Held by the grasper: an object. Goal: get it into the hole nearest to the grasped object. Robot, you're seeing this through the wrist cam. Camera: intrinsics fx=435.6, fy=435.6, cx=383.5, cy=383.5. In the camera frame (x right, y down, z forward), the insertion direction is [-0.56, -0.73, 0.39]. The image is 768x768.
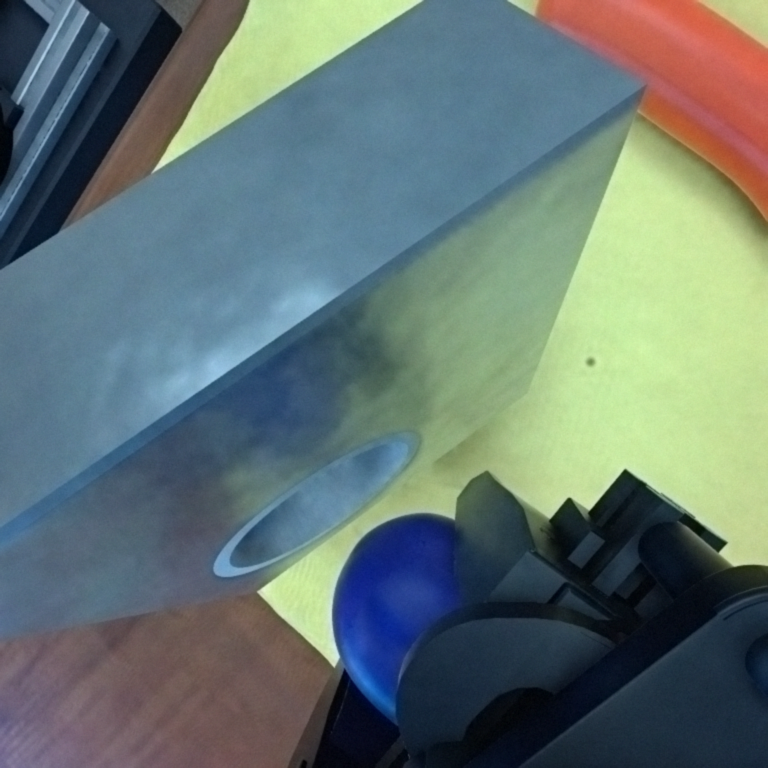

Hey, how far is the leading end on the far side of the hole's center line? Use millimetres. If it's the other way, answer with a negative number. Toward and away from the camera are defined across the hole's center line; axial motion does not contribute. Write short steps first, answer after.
Leading end at (353,552), hole at (326,506)
Gap along the axis ≈ 9.2 mm
Pushed straight in, it lands at (330,514)
Its miss has a component of 9.2 px farther from the camera
Scale that way ≈ 1.15 px/mm
Offset = 9.2 / 1.15 = 8.0 mm
Final answer: 8.0

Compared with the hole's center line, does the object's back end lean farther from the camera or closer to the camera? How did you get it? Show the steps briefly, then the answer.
If it were straight, the object would be seen about 82° from end-on
It's seen about 102° from end-on
Its back end leans 102 - 82 = 20° farther from the camera, so its leading end points closer to the camera
Final answer: Farther

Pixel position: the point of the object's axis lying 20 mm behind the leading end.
(427,611)
